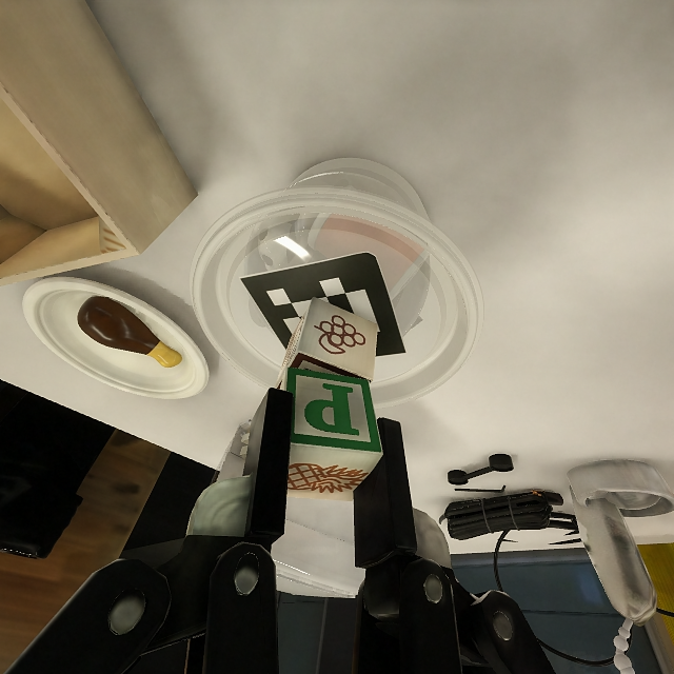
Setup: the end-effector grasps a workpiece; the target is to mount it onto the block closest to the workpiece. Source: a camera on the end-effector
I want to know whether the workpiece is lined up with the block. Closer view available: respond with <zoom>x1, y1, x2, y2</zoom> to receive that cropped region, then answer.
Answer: <zoom>240, 310, 430, 500</zoom>
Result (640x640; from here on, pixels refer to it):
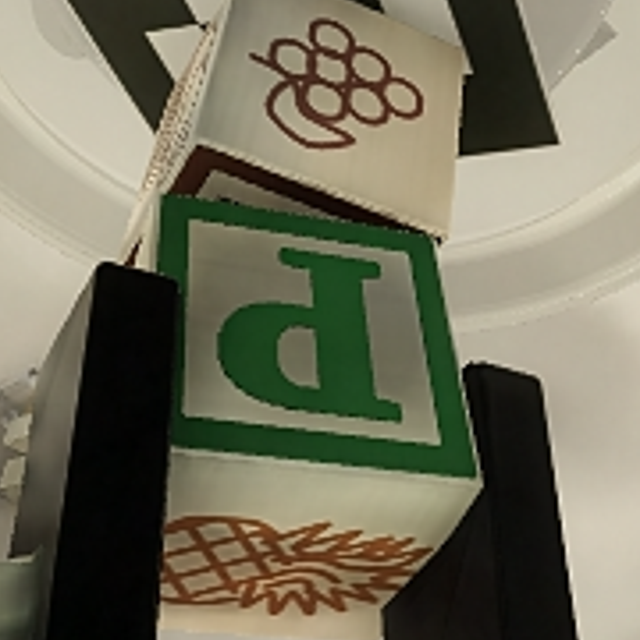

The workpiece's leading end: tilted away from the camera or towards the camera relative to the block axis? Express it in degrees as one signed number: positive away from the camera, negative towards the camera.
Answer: 10

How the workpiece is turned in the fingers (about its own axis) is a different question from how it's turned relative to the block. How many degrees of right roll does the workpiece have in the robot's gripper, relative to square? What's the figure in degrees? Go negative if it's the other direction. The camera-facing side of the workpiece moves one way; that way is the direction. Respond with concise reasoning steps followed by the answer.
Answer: Across its leading end, its midline runs from [128, 283] to [391, 321]
Square in the fingers, that would run from [133, 270] to [384, 333]
So it's rolled about 9° left
Answer: -9

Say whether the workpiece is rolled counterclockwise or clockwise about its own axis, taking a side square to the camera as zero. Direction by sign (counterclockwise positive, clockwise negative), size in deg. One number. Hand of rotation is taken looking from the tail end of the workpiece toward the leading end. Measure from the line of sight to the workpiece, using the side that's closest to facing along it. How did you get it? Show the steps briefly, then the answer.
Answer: Across its leading end, its midline runs from [128, 283] to [391, 321]
Square to the camera, that would run from [126, 308] to [398, 297]
So it's rolled about 16° clockwise
Answer: -16

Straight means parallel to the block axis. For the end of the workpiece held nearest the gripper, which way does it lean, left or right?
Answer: right

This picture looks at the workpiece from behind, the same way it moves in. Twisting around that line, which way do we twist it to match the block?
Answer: Clockwise.

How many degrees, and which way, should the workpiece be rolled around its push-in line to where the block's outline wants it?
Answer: 8° clockwise.

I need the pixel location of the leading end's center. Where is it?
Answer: [263, 303]

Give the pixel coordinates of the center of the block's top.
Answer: [272, 259]

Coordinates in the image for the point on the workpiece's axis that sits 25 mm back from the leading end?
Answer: [270, 513]

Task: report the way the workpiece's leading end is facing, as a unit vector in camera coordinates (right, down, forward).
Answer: [-0.07, -0.63, 0.77]

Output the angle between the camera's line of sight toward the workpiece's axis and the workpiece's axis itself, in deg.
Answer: 50 degrees

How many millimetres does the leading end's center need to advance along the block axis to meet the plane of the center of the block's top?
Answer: 5.6 mm

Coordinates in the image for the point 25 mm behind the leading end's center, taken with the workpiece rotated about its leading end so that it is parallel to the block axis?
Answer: [216, 528]

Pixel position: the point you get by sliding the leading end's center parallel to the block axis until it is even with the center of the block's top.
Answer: [272, 260]
